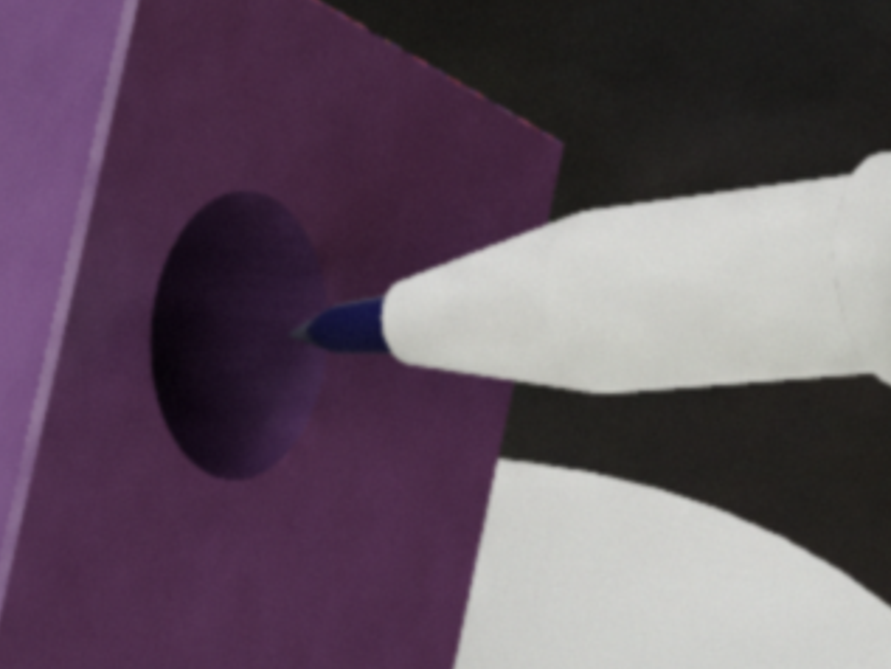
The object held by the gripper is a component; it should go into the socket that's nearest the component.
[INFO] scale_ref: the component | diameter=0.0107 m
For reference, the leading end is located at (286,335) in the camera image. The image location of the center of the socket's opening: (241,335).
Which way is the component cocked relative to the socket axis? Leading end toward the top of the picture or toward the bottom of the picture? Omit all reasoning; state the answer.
down
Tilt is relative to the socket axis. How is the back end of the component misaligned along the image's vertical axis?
Tilted up
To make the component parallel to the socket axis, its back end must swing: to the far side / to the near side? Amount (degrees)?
near side, 1°
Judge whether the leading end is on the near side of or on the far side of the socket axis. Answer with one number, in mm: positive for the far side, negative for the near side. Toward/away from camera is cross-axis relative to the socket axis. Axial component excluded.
-0.2
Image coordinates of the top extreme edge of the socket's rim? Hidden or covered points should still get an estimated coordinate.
(249,190)
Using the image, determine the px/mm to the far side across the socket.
12.2
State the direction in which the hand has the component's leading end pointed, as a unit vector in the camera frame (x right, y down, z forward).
[-0.73, 0.08, 0.68]
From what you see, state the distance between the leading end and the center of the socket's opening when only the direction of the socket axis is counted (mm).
3.0 mm
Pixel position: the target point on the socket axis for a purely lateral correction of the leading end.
(289,338)
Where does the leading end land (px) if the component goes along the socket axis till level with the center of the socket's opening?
(238,332)
